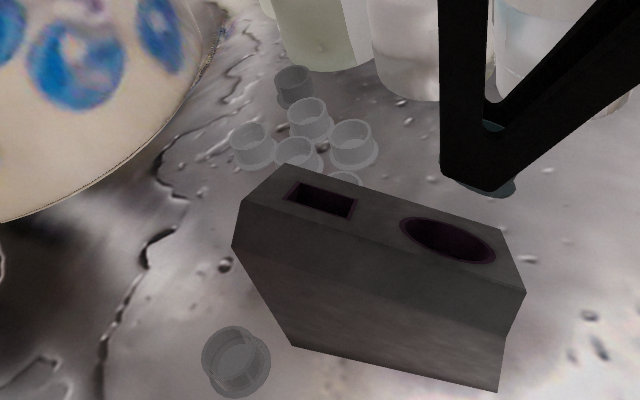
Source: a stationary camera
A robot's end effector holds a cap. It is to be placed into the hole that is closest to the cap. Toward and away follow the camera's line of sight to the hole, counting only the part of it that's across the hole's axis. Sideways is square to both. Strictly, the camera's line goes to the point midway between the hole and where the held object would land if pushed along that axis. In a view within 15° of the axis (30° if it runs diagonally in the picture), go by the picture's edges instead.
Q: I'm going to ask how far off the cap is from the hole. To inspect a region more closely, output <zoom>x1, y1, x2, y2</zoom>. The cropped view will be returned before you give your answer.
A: <zoom>350, 120, 530, 300</zoom>
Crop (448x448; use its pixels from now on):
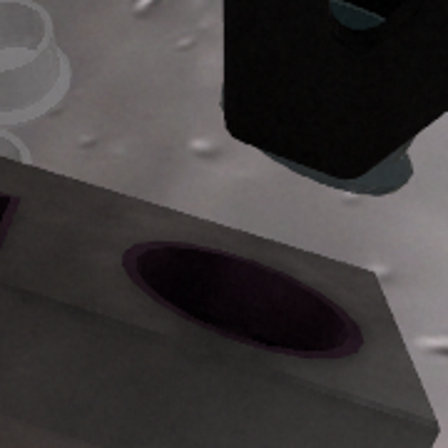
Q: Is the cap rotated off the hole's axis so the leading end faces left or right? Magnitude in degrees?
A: Left, 8°
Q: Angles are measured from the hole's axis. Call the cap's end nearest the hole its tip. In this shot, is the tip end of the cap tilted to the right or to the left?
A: It's tilted to the left.
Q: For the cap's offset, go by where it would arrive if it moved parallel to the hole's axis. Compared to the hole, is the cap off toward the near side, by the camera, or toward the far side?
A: Toward the far side, 9 mm.
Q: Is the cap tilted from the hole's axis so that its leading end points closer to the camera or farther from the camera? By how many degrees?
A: Farther, 10°
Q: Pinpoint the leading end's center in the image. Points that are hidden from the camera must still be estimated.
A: [310, 137]
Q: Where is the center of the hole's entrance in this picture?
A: [240, 295]
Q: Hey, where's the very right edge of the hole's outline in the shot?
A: [349, 336]
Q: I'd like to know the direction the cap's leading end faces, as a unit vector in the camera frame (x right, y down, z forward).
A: [-0.32, 0.80, 0.51]
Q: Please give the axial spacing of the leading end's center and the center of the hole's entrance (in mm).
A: 17 mm
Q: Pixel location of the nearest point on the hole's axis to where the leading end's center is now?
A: [295, 151]
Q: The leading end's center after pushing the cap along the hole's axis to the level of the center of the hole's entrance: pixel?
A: [258, 274]
